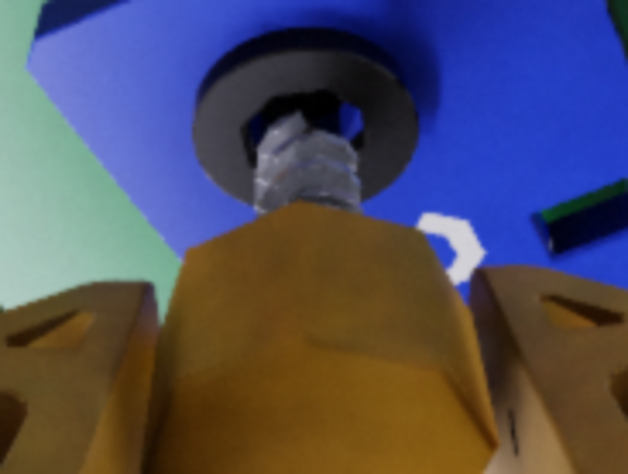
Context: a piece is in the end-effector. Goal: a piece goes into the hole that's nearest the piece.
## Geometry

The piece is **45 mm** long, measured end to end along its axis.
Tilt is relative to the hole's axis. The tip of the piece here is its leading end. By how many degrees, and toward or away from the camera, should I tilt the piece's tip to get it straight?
12 degrees, toward the camera.
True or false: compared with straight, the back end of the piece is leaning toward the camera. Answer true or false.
true
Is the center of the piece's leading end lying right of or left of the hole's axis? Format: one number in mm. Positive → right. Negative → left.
0
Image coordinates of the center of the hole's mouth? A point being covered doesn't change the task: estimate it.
(306, 138)
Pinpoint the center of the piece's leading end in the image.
(305, 149)
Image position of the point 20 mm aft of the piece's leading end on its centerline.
(310, 265)
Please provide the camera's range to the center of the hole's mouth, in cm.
12.1 cm
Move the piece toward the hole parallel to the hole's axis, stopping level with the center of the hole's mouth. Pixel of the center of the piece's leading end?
(305, 136)
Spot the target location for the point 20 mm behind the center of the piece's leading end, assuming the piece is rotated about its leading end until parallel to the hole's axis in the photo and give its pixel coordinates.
(313, 298)
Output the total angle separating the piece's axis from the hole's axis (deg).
12 degrees
